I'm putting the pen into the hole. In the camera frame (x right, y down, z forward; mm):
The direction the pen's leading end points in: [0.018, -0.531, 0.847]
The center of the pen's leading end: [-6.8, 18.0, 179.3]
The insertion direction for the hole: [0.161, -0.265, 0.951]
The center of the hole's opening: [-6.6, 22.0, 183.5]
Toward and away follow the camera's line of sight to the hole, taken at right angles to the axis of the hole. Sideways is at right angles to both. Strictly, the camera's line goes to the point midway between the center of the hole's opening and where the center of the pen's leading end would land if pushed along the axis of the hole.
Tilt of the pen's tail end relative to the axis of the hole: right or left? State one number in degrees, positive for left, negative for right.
-14.5
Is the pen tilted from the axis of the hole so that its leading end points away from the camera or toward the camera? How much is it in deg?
Toward, 11.5°
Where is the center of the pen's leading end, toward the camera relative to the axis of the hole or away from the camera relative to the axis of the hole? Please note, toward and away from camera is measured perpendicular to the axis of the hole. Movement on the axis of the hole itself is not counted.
Toward
